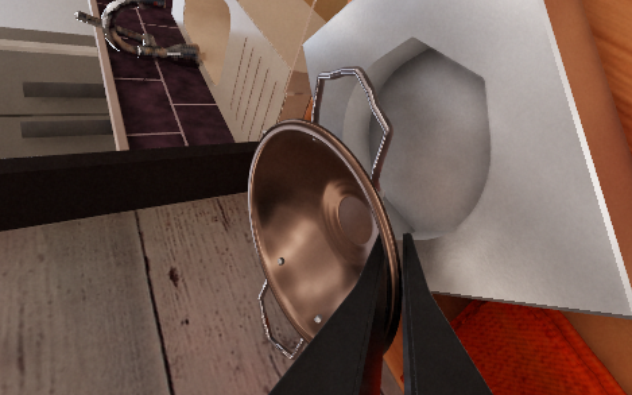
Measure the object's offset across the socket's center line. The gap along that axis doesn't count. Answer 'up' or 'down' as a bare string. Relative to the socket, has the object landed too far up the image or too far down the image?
down

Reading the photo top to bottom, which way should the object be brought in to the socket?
Toward the top

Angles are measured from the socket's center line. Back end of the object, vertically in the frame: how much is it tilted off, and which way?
5°, down

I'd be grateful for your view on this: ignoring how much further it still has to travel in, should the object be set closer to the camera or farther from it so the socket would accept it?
closer
